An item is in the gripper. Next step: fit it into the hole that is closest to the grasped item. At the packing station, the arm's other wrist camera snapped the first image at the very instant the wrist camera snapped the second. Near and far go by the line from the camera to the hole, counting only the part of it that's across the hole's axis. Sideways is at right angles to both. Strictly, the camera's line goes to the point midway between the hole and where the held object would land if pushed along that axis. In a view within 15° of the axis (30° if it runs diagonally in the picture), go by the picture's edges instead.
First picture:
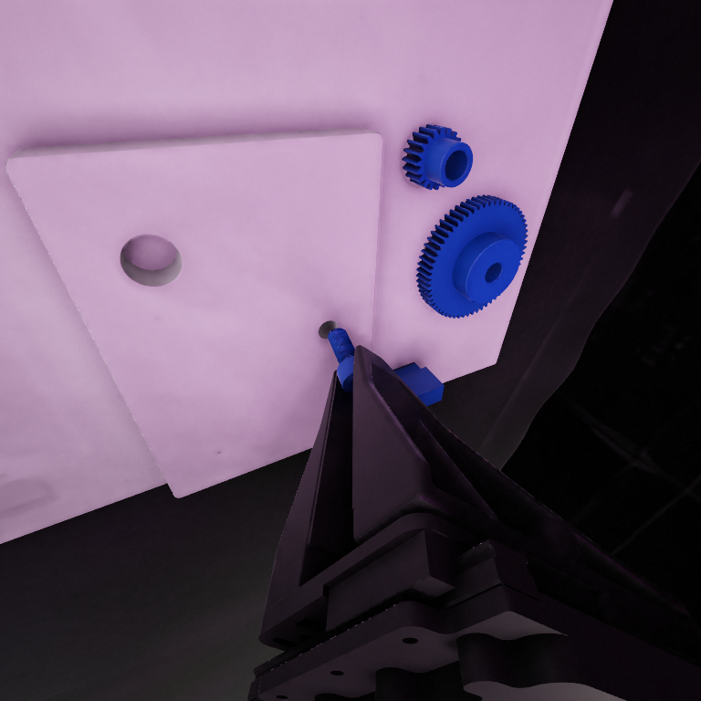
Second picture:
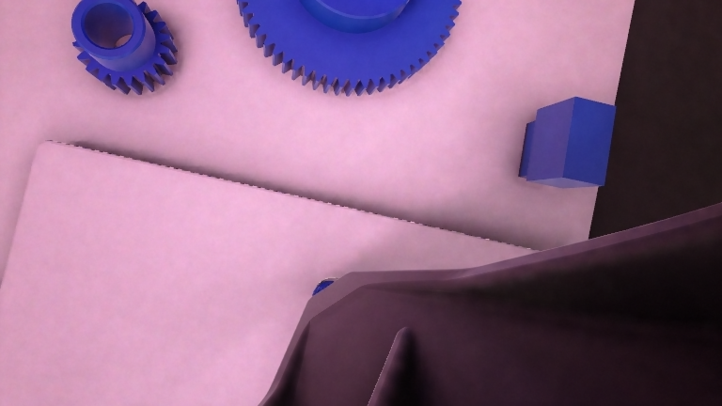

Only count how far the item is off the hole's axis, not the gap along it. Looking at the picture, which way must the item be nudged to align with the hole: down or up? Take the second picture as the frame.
Down
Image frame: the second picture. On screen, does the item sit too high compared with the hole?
Yes
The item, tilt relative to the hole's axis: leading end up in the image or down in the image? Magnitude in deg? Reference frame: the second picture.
Up, 8°
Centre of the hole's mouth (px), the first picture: (328, 330)
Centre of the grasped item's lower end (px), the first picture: (337, 334)
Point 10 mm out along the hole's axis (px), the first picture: (337, 342)
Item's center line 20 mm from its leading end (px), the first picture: (352, 367)
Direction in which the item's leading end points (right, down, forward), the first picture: [-0.32, -0.65, 0.69]
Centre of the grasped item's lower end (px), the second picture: (328, 296)
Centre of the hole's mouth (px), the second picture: (331, 295)
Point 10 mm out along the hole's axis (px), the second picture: (337, 303)
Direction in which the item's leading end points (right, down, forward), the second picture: [-0.24, -0.14, 0.96]
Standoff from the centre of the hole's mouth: 7 mm
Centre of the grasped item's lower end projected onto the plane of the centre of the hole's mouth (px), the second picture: (325, 291)
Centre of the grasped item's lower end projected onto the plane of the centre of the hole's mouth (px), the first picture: (330, 326)
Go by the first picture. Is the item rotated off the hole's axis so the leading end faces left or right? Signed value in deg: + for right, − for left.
+9
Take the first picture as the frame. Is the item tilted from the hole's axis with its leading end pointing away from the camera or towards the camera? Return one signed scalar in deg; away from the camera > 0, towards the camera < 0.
-1
